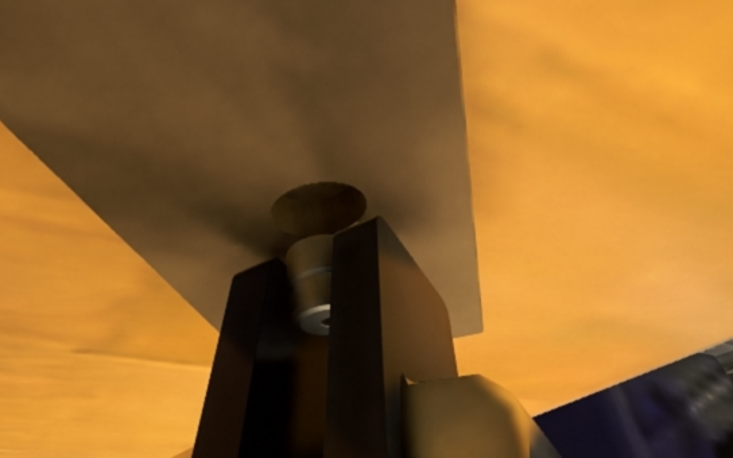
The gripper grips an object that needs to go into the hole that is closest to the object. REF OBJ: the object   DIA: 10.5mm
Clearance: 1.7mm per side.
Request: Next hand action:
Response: Move the object 5.0 mm toward the camera. Then push it straight in.
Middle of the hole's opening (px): (318, 210)
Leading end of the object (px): (321, 252)
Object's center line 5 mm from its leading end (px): (325, 283)
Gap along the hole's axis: 3.9 mm
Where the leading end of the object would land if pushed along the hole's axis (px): (318, 229)
